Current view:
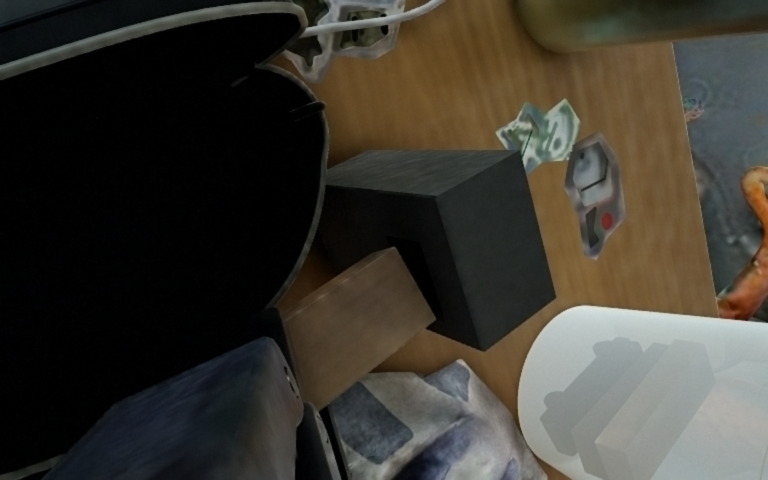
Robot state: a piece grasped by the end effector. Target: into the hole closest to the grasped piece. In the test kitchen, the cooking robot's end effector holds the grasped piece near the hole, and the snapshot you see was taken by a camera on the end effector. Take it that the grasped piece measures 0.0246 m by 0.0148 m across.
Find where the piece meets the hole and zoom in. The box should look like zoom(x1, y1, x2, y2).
zoom(220, 100, 510, 390)
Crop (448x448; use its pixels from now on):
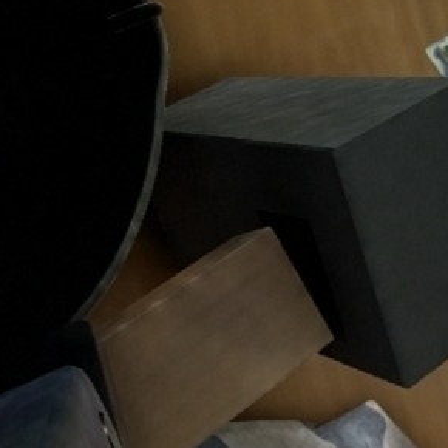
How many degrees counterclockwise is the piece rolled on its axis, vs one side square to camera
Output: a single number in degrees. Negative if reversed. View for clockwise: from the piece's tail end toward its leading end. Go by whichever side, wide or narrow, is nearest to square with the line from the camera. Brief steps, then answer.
Across its leading end, its midline runs from (252, 230) to (315, 340)
Square to the camera, that would run from (247, 233) to (322, 338)
So it's rolled about 13° clockwise
=> -13
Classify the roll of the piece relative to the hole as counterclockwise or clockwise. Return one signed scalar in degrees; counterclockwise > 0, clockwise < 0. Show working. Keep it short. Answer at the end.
Across its leading end, its midline runs from (252, 230) to (315, 340)
Matched to the hole, that would run from (262, 230) to (305, 338)
So it's rolled about 16° counterclockwise
=> +16
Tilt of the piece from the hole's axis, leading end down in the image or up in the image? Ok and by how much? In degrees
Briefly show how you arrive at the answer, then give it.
Leading end at (284, 285)
30 mm back along its center line: (161, 374)
If it were straight, that would be at (155, 366)
The difference has a component of 9.6 px down in the image
At about 5.69 px/mm, that's 9.6 / 5.69 = 1.7 mm
Its tail end leans asin(1.7 / 30) = 3° that way, so its leading end points up in the image
=> Up, 3 deg
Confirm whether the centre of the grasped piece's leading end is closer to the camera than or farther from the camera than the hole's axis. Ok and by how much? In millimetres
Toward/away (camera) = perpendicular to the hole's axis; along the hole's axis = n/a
Closer, 4.9 mm
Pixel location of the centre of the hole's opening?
(301, 275)
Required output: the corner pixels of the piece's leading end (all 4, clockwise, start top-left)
(235, 235), (271, 224), (336, 338), (296, 341)
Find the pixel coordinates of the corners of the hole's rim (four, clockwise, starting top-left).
(256, 208), (308, 219), (348, 343), (295, 324)
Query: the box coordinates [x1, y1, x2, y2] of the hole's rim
[256, 208, 348, 343]
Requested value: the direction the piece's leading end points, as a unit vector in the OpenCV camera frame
[0.74, -0.48, 0.47]
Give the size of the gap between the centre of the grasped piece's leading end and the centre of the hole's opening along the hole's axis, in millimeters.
6.9 mm
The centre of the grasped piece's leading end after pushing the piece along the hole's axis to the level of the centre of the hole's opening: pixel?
(311, 268)
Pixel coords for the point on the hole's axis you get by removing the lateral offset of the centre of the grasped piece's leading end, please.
(275, 291)
